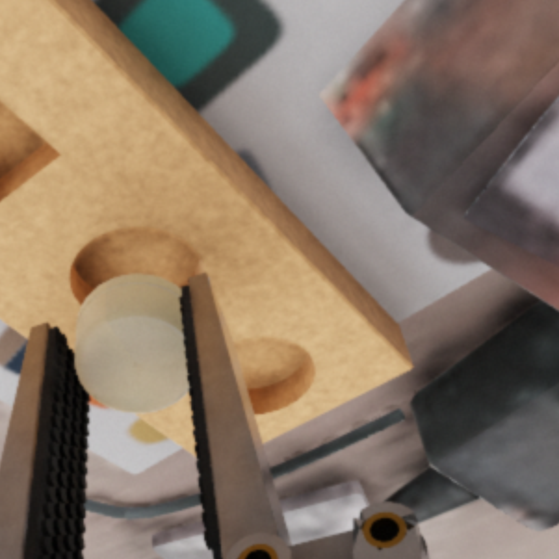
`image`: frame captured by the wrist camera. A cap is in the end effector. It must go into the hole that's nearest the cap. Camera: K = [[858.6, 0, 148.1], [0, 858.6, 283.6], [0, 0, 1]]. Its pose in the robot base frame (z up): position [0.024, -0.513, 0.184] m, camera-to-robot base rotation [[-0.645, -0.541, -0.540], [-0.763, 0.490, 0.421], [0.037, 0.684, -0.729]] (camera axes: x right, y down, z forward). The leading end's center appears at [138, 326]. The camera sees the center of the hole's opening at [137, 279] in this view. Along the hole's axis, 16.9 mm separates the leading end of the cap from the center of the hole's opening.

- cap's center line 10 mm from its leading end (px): [137, 348]
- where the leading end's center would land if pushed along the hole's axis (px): [136, 279]
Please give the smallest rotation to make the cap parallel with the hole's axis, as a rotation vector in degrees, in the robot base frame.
[-7, -12, 0]
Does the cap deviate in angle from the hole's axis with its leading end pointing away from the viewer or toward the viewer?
away
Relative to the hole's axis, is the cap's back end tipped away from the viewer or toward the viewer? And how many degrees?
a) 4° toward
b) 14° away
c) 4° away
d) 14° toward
d
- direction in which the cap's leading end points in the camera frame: [0.00, -0.49, 0.87]
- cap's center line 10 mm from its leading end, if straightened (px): [139, 356]
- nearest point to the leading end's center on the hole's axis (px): [139, 326]
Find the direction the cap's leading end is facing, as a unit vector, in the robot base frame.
[-0.21, 0.13, -0.97]
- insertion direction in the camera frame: [-0.04, -0.68, 0.73]
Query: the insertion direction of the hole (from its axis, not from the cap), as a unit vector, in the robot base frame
[0.00, 0.00, -1.00]
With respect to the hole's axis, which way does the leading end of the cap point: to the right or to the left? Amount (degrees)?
2° right
